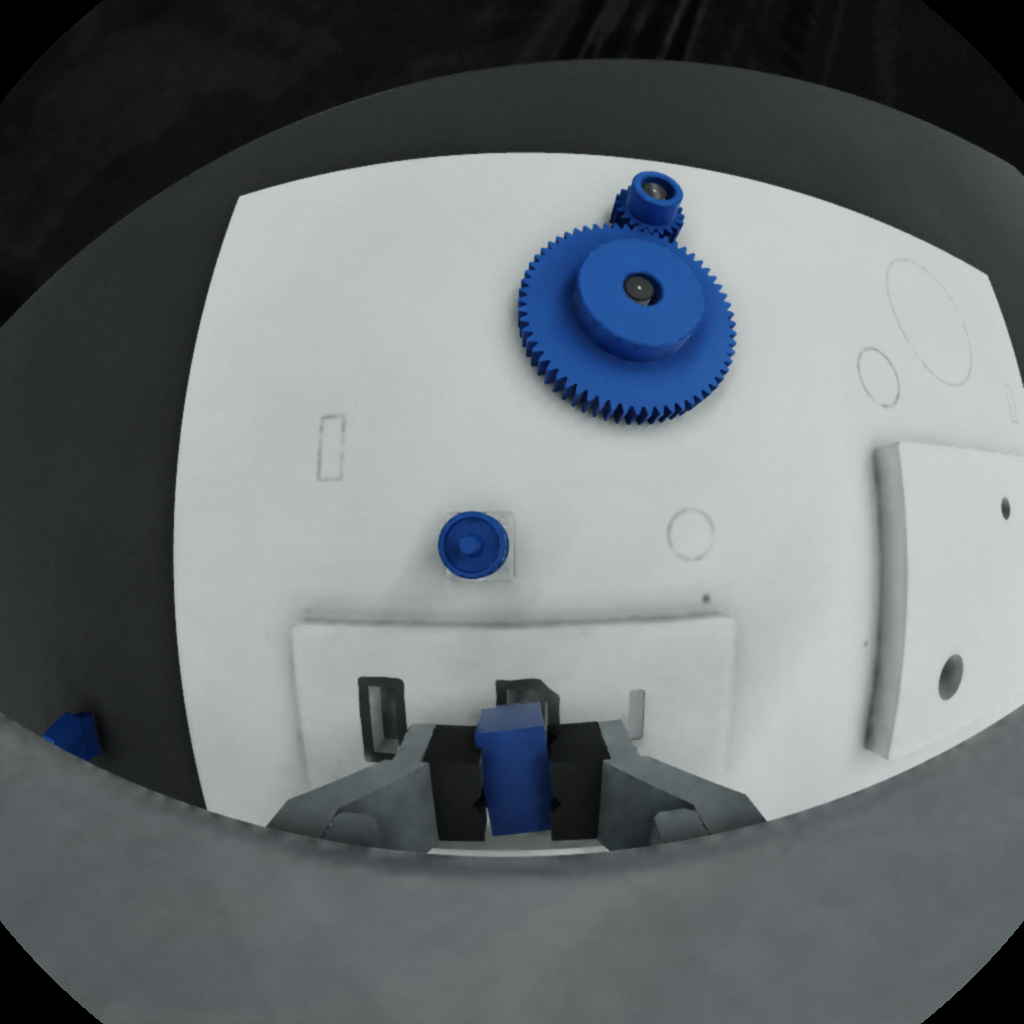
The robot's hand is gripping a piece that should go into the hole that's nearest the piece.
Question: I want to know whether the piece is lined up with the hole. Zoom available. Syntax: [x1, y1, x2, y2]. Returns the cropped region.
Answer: [380, 650, 590, 860]
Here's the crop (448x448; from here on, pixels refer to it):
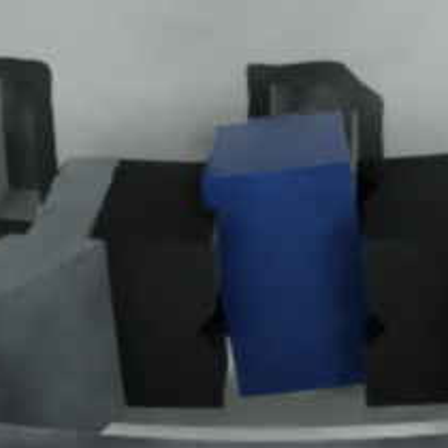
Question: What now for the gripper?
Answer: Tilt the piece's tail end 5 degrees away from the camera, pivoting on its leading end. Move the piece 2 mm right. Then push it straight in.
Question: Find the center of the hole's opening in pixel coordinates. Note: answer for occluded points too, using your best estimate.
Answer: (315, 158)
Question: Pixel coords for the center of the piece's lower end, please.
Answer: (294, 186)
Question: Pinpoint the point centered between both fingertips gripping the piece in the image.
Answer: (293, 216)
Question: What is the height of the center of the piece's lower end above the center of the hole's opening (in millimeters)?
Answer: 9 mm
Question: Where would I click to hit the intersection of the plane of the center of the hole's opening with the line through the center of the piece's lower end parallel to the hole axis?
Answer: (294, 157)
